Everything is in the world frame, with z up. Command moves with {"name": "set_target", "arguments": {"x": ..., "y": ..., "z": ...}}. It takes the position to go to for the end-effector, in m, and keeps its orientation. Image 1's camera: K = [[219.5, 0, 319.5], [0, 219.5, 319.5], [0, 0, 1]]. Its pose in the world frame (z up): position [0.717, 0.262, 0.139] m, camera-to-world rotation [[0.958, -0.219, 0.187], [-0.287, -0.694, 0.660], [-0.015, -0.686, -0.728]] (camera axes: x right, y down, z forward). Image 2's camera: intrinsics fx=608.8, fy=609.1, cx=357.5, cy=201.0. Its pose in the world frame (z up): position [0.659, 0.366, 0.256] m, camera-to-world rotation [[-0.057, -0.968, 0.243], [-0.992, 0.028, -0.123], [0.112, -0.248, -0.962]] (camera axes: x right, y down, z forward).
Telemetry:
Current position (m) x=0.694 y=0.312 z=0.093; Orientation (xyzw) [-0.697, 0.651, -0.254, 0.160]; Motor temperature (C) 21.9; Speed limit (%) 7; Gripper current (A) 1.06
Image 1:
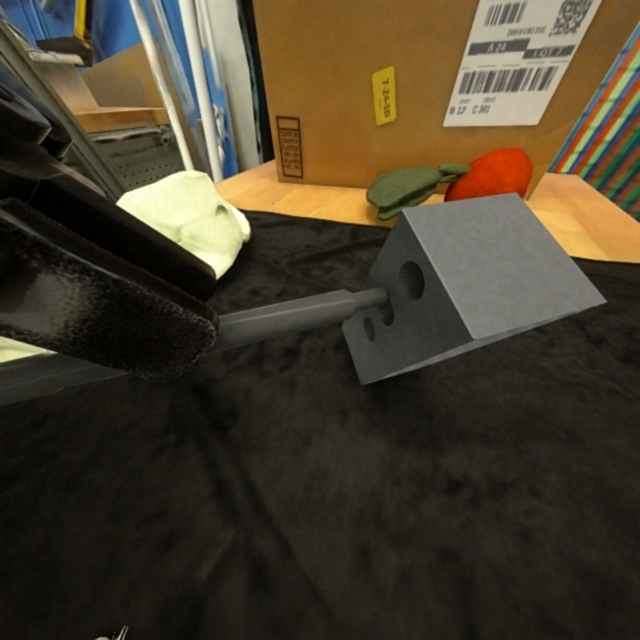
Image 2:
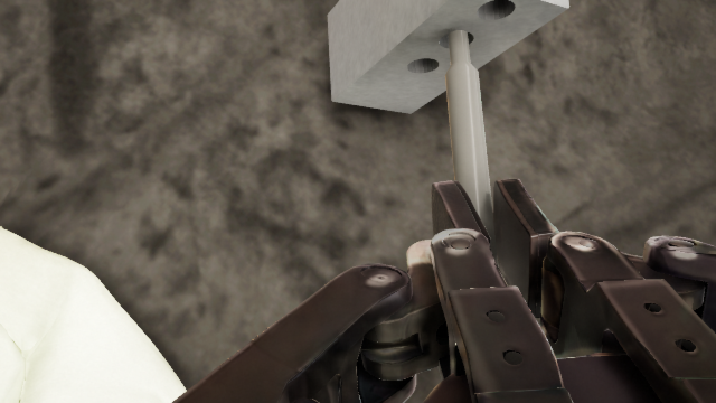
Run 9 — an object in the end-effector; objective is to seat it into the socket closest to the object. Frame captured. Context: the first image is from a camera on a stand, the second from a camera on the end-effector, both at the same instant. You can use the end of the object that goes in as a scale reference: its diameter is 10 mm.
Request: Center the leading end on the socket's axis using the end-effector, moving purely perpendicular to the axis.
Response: {"name": "set_target", "arguments": {"x": 0.694, "y": 0.311, "z": 0.087}}
